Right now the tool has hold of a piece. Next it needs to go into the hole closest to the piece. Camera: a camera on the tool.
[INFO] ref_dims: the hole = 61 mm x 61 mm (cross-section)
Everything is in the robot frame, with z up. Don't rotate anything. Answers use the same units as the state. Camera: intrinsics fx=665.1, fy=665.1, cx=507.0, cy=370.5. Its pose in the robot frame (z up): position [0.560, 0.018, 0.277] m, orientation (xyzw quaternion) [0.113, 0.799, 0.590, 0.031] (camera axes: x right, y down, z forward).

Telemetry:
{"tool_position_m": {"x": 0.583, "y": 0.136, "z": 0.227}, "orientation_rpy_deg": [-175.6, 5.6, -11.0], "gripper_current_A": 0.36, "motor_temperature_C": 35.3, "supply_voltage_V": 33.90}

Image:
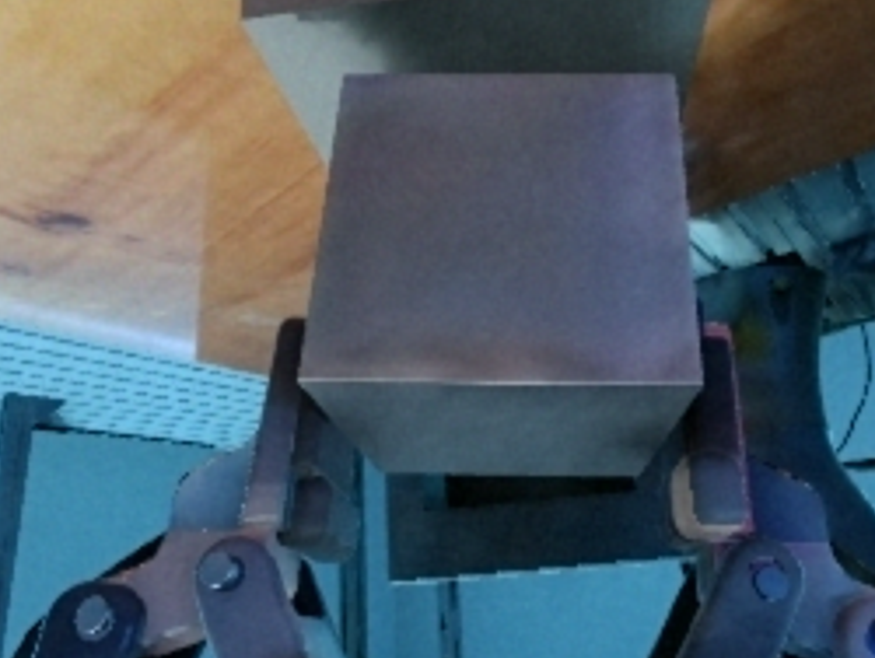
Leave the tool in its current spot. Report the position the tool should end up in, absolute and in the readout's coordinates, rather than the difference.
{"x": 0.583, "y": 0.136, "z": 0.227}
